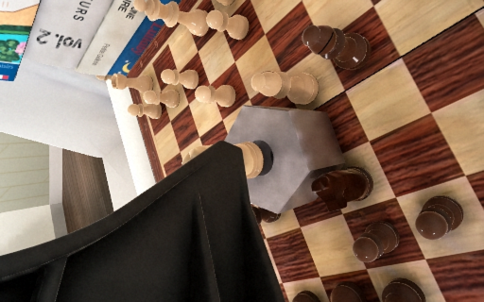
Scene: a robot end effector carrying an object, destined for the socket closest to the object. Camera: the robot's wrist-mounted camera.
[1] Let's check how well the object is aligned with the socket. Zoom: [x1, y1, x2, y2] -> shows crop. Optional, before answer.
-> [210, 110, 310, 210]
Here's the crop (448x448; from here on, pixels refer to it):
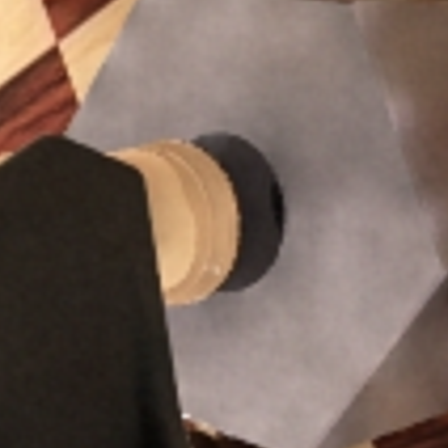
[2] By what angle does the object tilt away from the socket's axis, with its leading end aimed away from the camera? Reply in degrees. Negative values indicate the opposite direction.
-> -1.0
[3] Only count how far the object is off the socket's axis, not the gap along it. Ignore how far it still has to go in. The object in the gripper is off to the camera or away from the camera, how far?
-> To the camera, 1.8 mm.
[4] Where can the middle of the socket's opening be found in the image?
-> [220, 212]
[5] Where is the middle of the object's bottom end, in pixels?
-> [179, 221]
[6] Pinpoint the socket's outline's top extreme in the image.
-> [209, 132]
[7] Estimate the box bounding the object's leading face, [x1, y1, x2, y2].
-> [122, 140, 242, 302]
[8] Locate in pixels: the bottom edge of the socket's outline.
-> [231, 292]
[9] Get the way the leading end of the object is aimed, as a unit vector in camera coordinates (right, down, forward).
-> [0.69, -0.06, 0.72]
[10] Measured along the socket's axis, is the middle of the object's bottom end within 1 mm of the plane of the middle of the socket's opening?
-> No
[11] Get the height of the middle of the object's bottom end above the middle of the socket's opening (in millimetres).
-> 9.2
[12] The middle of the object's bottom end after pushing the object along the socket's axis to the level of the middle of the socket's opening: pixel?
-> [233, 214]
